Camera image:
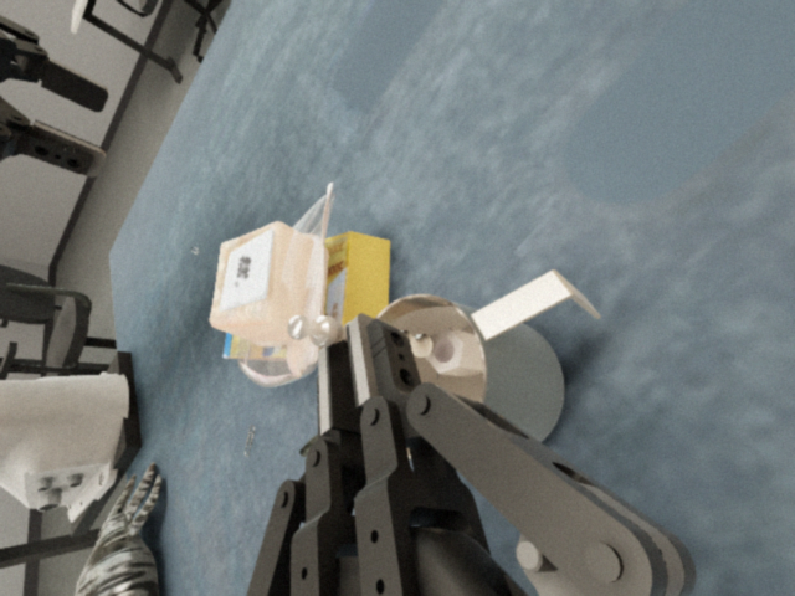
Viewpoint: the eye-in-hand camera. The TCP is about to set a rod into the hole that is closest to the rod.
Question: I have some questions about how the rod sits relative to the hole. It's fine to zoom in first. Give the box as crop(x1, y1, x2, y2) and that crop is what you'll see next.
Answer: crop(380, 300, 510, 430)
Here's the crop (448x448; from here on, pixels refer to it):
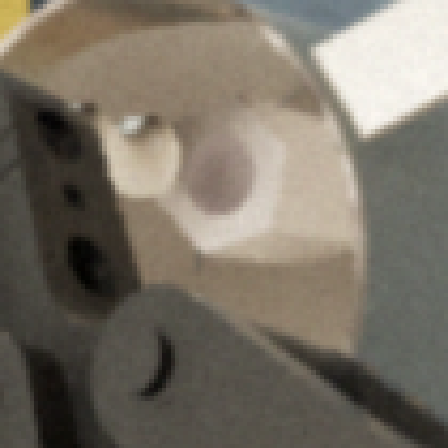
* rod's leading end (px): (149, 157)
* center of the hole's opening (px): (219, 174)
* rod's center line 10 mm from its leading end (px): (110, 151)
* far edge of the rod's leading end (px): (117, 151)
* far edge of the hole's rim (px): (185, 167)
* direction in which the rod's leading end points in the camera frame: [0.61, 0.18, 0.77]
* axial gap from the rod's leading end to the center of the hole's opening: 12.9 mm
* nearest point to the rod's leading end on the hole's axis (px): (171, 165)
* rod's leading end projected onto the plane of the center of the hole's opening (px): (197, 167)
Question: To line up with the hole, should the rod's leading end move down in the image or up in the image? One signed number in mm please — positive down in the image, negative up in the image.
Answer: 0.4
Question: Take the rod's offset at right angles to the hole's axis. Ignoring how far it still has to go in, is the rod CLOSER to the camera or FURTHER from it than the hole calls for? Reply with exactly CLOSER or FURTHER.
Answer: FURTHER
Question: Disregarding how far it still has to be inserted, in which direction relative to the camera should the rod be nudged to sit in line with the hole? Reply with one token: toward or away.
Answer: toward
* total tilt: 2°
